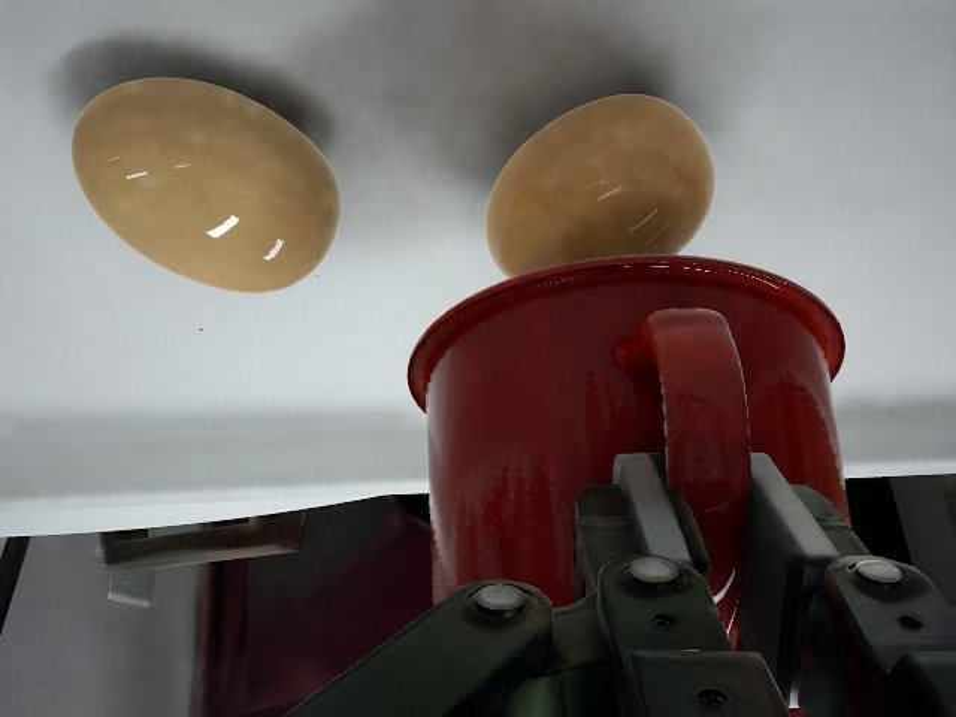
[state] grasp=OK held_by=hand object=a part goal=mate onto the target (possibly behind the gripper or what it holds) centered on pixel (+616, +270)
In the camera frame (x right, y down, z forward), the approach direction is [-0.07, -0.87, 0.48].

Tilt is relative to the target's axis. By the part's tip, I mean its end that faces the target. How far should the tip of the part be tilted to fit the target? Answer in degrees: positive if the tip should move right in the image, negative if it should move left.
-3°
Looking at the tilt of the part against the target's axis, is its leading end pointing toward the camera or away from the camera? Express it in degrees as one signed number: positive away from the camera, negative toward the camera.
-1
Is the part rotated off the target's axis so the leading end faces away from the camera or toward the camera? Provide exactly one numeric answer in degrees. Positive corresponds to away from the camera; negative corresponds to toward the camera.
-1
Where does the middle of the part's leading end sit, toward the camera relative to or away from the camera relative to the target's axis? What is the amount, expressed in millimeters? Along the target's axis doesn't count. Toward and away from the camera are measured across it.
Toward, 9.5 mm
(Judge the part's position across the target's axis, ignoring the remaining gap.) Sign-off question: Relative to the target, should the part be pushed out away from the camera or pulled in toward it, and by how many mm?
Out away from the camera, 9.5 mm
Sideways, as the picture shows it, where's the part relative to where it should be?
Too far left
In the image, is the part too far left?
Yes
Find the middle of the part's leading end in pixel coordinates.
(619, 363)
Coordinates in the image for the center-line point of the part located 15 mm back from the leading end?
(624, 427)
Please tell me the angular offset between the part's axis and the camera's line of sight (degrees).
63°
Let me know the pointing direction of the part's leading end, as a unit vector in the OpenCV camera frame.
[-0.02, -0.89, 0.46]
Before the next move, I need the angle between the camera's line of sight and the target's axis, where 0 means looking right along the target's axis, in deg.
57°
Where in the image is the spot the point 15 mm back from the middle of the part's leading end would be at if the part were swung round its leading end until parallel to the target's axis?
(628, 426)
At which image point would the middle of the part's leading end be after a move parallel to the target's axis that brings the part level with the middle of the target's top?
(601, 250)
